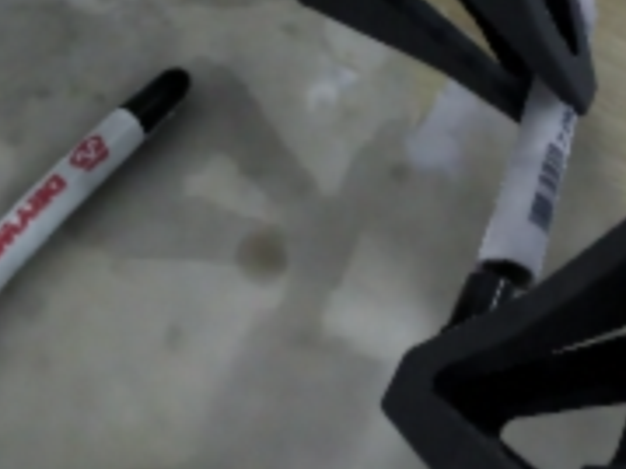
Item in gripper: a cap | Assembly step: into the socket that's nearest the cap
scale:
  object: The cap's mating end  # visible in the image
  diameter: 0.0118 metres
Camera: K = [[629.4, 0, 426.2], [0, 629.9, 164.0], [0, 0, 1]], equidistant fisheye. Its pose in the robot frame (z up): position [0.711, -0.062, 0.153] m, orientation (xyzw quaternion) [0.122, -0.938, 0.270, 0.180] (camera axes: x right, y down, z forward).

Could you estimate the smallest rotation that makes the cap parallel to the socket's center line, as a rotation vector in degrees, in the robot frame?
[3, -1, 1]
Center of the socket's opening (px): [506, 275]
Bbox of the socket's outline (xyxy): [479, 260, 532, 289]
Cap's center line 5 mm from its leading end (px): [484, 303]
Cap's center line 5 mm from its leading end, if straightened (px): [485, 303]
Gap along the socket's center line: 3.0 mm
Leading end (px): [491, 283]
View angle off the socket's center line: 60.6 deg
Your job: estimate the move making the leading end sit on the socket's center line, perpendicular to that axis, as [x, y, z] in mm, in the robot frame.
[-2.3, 0.5, 1.1]
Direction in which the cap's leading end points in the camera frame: [0.35, -0.76, 0.55]
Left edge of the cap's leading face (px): [465, 275]
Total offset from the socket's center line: 2.6 mm
